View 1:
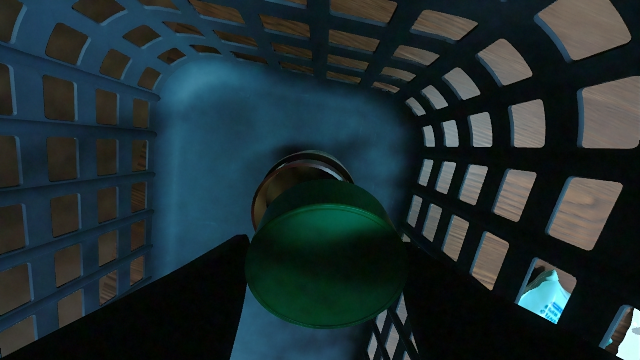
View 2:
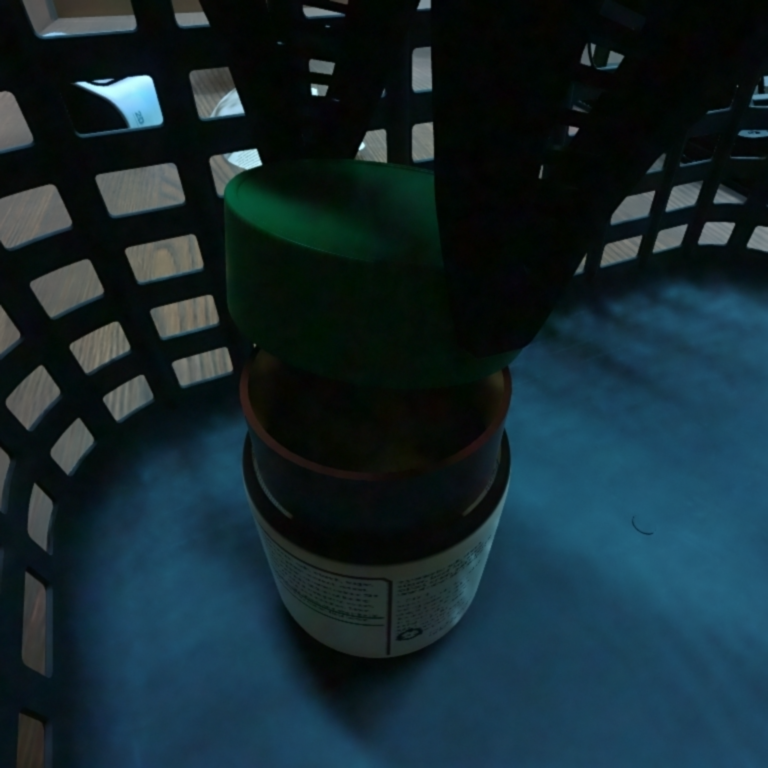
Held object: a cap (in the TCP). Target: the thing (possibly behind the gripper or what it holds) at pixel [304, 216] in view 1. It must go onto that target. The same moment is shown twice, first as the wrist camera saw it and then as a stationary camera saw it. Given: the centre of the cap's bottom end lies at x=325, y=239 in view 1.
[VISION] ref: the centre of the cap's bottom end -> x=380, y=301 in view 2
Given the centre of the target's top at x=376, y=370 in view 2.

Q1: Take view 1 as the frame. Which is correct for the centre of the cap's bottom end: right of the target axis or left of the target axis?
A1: Right

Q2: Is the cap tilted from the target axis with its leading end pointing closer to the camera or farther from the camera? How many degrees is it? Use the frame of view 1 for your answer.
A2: Closer, 10°

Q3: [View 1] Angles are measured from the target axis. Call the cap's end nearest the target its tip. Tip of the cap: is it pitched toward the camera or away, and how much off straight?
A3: Toward, 10°

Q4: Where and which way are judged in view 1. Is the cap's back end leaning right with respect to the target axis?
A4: Yes

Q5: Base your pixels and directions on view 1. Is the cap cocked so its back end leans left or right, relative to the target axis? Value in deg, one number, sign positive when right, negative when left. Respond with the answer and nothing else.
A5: 3

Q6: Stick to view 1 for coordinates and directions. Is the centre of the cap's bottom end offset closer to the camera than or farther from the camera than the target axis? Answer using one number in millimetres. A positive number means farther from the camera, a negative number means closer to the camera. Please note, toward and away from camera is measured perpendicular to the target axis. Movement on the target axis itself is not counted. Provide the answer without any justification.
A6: 8

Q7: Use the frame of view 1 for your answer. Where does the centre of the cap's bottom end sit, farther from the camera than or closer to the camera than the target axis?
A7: Farther
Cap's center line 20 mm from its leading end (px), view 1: x=326, y=270
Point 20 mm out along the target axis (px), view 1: x=299, y=232
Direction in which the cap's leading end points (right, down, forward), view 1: [0.00, -0.36, 0.93]
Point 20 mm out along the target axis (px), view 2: x=375, y=293
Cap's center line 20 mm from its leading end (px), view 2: x=391, y=215
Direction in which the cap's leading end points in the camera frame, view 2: [-0.13, 0.80, 0.58]
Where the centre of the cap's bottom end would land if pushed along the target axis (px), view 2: x=380, y=329
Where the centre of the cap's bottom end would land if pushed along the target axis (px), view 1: x=325, y=232

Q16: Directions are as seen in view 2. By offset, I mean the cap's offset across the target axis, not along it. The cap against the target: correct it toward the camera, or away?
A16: toward the camera

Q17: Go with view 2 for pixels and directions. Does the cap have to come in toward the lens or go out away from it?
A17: in
